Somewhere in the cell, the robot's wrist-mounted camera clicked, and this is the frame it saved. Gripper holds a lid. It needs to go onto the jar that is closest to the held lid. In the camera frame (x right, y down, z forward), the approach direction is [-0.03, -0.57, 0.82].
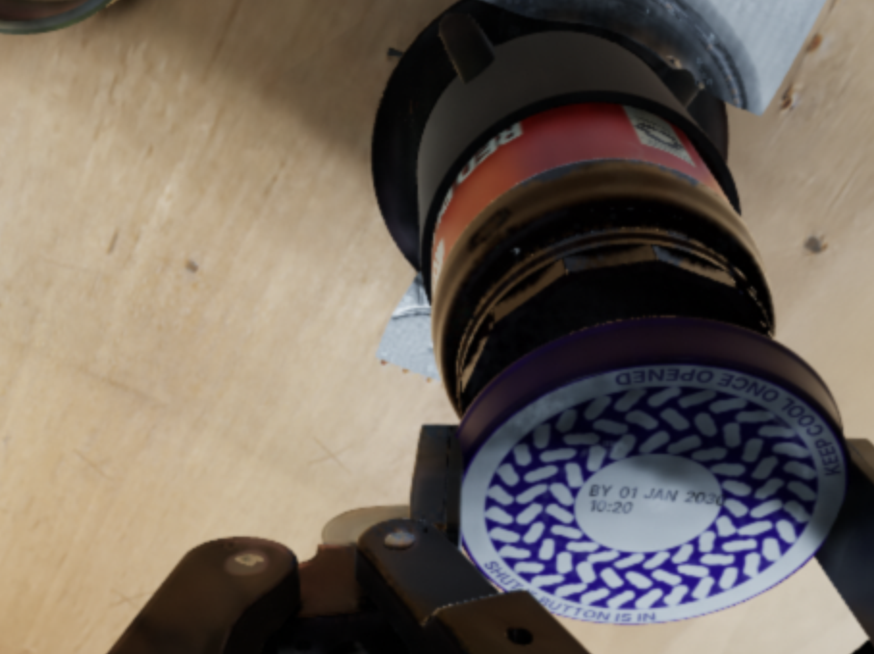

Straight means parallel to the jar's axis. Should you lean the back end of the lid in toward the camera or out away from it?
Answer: toward
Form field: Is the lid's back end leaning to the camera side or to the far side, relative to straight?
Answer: The back end leans 8° to the far side.
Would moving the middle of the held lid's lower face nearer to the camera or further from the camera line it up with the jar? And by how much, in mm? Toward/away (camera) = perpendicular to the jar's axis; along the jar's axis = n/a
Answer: Nearer, 1.0 mm
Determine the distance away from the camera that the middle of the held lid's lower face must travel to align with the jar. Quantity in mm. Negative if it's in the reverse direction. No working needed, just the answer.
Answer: -1.0
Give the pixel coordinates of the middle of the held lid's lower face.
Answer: [641, 469]
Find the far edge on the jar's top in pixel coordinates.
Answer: [655, 522]
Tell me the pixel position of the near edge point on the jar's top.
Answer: [582, 267]
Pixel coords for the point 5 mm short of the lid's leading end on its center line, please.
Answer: [645, 491]
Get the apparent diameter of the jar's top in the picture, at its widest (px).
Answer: 321 px
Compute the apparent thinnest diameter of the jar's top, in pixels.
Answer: 260 px
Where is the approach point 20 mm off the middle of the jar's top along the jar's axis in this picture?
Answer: [640, 471]
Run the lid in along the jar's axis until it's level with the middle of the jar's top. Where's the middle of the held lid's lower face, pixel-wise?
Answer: [624, 410]
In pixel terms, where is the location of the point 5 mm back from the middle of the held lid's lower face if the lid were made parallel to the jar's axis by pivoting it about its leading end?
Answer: [647, 487]
